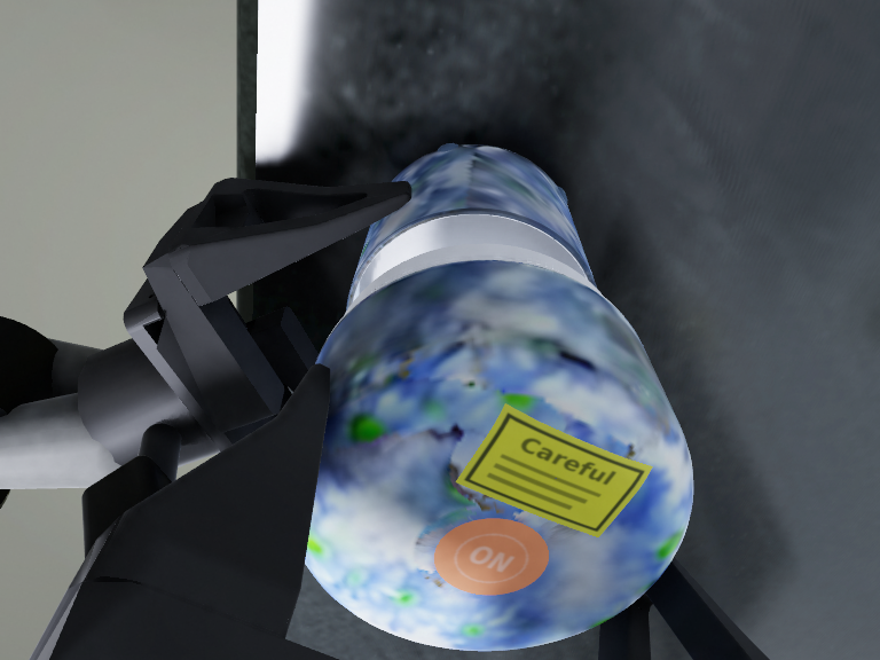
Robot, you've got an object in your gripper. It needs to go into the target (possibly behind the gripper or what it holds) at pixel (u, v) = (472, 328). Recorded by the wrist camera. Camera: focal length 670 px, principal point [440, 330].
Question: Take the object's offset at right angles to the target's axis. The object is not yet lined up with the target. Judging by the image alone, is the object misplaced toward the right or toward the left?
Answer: Toward the right
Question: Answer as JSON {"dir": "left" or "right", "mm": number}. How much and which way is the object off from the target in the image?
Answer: {"dir": "right", "mm": 1.2}
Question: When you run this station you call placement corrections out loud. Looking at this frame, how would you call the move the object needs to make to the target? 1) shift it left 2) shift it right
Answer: 1
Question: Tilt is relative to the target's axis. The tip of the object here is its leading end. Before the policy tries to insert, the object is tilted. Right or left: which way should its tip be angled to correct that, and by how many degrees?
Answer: Right, 2 degrees
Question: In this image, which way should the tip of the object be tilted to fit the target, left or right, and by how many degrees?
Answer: Right, 2 degrees
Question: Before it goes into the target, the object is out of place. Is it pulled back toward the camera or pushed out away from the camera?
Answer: Pulled back
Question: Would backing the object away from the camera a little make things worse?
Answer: No
